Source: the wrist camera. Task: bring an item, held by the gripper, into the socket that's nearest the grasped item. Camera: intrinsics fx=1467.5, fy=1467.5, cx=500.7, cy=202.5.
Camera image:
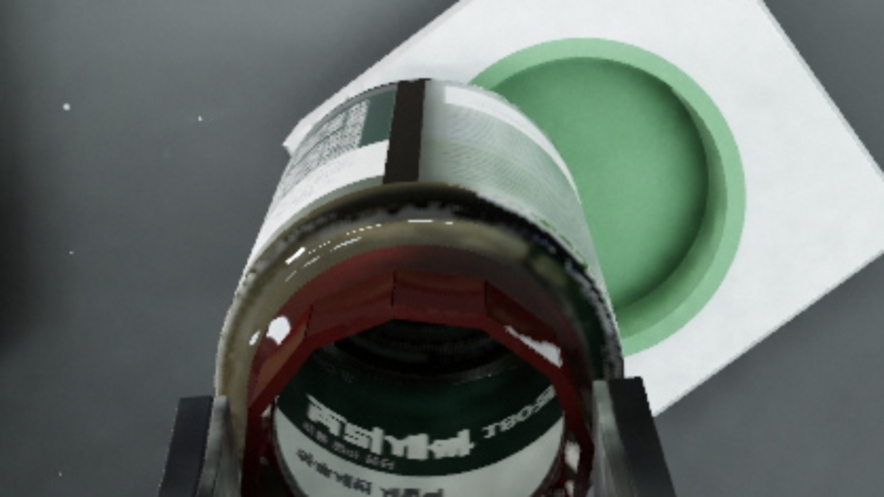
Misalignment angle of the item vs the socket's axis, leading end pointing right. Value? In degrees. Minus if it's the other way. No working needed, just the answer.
0
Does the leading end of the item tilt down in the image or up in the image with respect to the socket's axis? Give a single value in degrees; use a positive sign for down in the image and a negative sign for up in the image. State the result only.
-6
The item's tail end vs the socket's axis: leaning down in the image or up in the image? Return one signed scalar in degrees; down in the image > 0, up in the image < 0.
6
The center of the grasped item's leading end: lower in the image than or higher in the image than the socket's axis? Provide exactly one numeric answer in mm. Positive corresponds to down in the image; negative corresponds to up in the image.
1
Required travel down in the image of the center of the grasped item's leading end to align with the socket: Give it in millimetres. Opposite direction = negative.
-1
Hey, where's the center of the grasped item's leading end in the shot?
(428, 222)
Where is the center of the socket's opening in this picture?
(581, 204)
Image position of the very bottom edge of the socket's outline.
(579, 345)
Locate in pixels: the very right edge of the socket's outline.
(727, 203)
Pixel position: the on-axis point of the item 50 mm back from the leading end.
(424, 306)
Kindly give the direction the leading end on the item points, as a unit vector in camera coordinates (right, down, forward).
[-0.03, -0.29, 0.96]
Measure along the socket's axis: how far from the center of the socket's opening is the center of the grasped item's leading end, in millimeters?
Unclear from nearly end-on: roughly 0 to 22 mm. A look from the side would help.
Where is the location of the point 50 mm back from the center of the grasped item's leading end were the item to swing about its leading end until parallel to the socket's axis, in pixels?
(425, 277)
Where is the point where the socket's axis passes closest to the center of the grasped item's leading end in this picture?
(588, 217)
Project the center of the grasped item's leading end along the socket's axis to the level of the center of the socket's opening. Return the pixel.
(429, 208)
